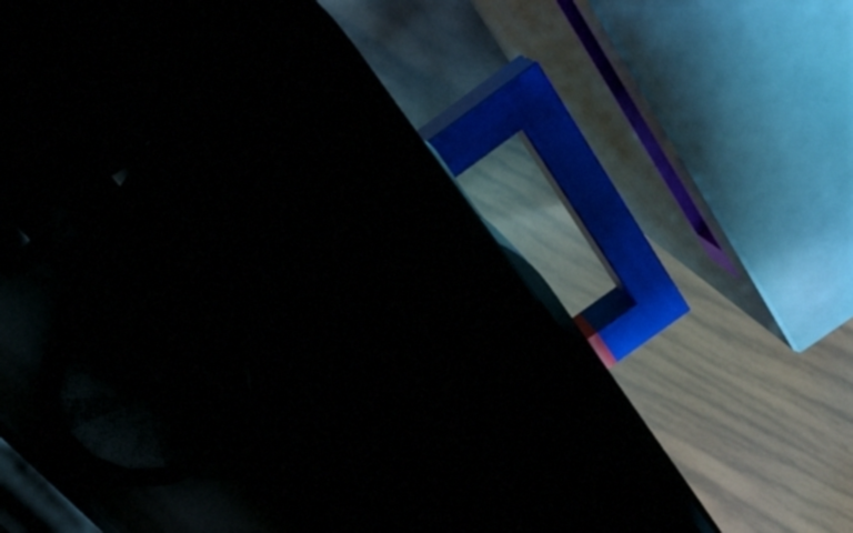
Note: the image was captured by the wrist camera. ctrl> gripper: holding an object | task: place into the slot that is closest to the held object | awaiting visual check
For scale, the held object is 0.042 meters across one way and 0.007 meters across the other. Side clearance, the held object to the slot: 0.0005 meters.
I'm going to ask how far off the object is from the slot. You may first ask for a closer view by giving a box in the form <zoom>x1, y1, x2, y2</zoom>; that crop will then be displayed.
<zoom>383, 0, 853, 470</zoom>
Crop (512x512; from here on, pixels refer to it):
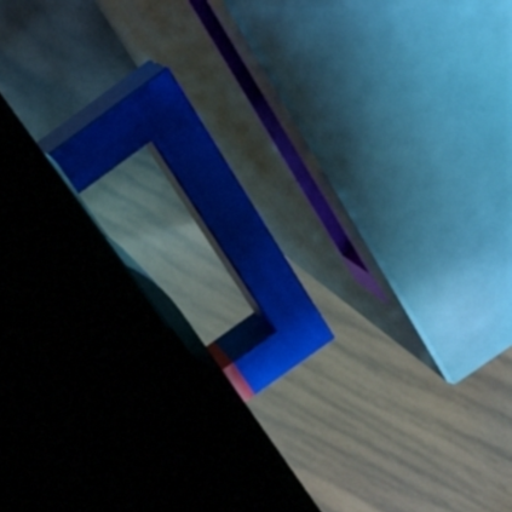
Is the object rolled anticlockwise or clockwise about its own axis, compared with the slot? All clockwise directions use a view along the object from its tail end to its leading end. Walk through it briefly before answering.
Across its leading end, its midline runs from [158, 62] to [323, 327]
Matched to the slot, that would run from [157, 61] to [325, 329]
So it's rolled about 2° clockwise
=> clockwise
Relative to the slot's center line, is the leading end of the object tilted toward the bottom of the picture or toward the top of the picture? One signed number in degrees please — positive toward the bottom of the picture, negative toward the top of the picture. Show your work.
Leading end at [246, 204]
10 mm back along its center line: [179, 252]
If it were straight, that would be at [179, 252]
The difference has a component of 0.4 px toward the bottom of the picture
At about 8.16 px/mm, that's 0.4 / 8.16 = 0.0 mm
Its tail end leans asin(0.0 / 10) = 0° that way
=> 0
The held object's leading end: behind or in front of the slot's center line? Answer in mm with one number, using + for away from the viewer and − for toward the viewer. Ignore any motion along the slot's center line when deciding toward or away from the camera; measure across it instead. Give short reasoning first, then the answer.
Leading end at [246, 204], slot at [278, 135]
Gap along the axis ≈ 8.6 mm
Pushed straight in, it lands at [305, 162]
Its miss has a component of 5.9 px toward the viewer
Scale that way ≈ 1.77 px/mm
Offset = 5.9 / 1.77 = 3.3 mm
=> -3.3
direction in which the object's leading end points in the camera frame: [0.81, -0.59, -0.05]
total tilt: 1 deg
